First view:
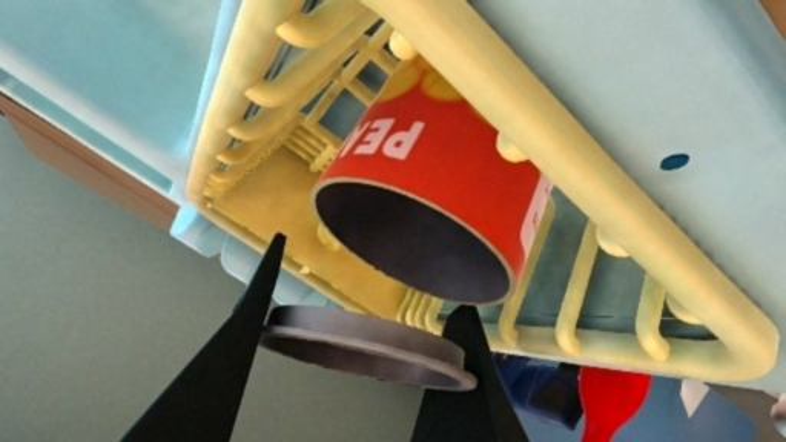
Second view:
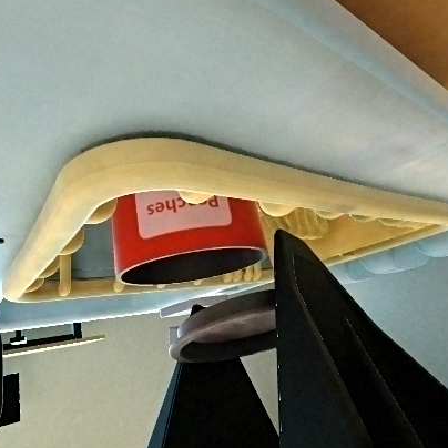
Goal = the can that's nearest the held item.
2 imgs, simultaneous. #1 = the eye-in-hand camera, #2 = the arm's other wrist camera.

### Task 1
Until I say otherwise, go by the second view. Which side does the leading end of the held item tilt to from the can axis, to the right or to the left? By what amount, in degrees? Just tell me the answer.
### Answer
left, 3°
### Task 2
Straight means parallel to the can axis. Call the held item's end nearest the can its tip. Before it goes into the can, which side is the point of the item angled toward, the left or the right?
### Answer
It's angled toward the left.
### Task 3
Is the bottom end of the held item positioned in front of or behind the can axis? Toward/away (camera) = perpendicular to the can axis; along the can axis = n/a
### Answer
behind
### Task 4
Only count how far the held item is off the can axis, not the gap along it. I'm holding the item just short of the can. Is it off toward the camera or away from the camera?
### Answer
It's off away from the camera.
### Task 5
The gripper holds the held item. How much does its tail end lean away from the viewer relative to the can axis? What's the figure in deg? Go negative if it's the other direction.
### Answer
-15
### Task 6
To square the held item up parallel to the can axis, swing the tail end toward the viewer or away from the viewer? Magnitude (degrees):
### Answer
away, 15°
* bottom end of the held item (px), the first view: (367, 336)
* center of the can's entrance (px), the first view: (407, 248)
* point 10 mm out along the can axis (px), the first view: (391, 278)
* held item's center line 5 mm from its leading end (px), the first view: (363, 353)
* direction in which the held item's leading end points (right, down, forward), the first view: [0.20, -0.88, 0.42]
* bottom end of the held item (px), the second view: (248, 318)
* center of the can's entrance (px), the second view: (194, 268)
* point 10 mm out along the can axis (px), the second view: (198, 292)
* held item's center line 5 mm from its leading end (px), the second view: (251, 330)
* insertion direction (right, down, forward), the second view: [-0.18, -0.95, 0.25]
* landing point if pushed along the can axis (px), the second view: (236, 261)
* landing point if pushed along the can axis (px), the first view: (402, 268)
